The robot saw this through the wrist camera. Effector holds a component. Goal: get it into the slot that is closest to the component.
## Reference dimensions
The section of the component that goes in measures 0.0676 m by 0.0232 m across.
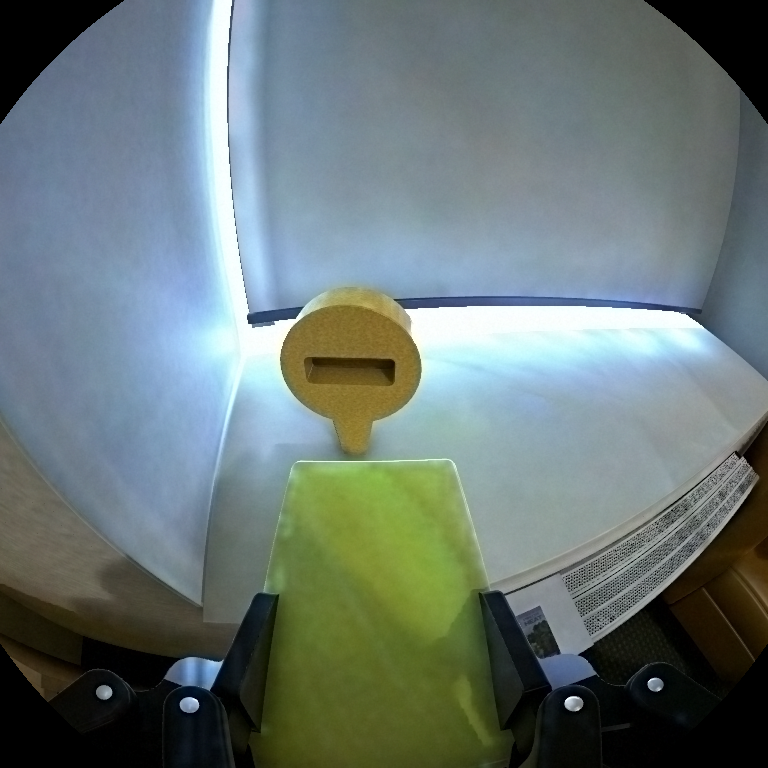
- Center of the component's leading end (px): (373, 476)
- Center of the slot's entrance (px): (349, 371)
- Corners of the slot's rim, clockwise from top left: (303, 356), (395, 359), (394, 386), (307, 383)
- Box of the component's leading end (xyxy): [294, 455, 452, 491]
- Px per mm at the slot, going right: 1.3
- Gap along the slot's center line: 115.8 mm
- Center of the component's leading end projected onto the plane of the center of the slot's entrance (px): (382, 340)
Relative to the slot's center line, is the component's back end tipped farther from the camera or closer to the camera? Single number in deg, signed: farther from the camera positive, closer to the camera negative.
-9
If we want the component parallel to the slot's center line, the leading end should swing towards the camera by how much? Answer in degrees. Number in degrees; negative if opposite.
9
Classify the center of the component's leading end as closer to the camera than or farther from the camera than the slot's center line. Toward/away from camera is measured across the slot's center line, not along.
Closer
